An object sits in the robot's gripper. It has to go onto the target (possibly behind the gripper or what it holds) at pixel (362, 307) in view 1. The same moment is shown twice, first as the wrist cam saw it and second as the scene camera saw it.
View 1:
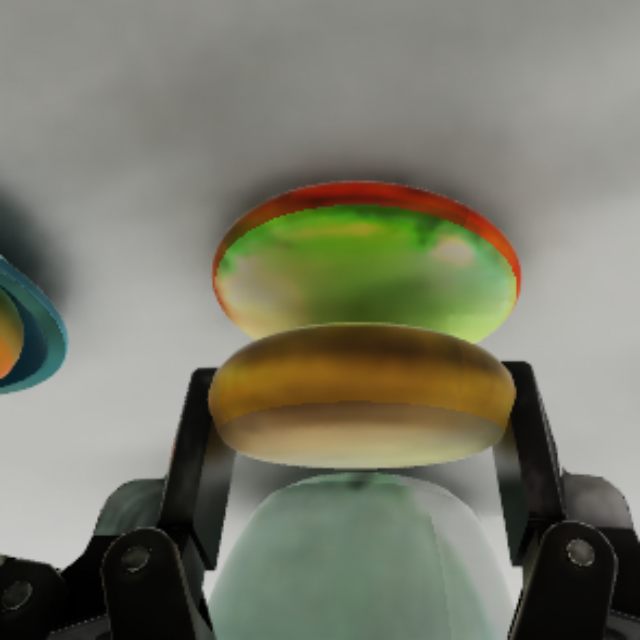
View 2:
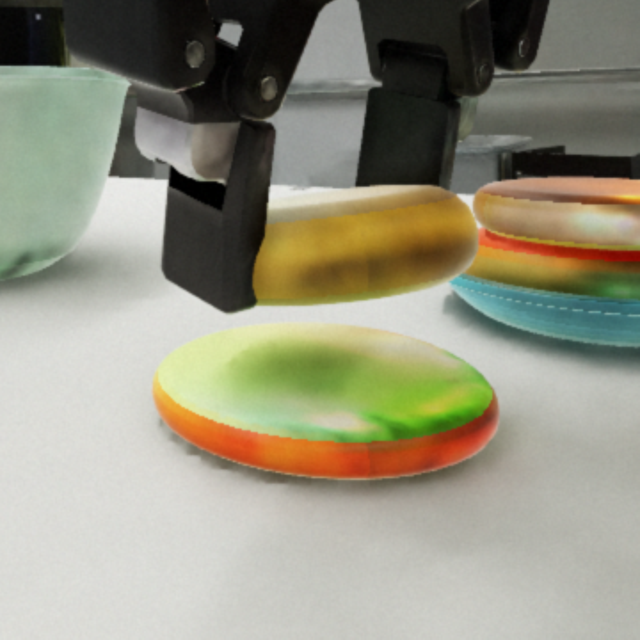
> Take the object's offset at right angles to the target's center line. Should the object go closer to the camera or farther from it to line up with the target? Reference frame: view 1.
Farther
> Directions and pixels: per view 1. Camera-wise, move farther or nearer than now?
Farther
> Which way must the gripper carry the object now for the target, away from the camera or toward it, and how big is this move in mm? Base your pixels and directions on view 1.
Away from the camera, 5.0 mm.
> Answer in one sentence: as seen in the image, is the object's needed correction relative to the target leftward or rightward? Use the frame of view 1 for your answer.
Its needed correction is leftward.
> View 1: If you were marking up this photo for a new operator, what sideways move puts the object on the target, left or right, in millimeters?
Left, 1.1 mm
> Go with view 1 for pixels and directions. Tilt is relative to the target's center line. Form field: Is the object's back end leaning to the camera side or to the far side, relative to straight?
The back end leans 8° to the far side.
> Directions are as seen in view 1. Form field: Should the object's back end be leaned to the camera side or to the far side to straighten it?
The back end should be leaned 8° to the camera side.
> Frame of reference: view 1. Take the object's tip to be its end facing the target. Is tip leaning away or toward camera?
toward
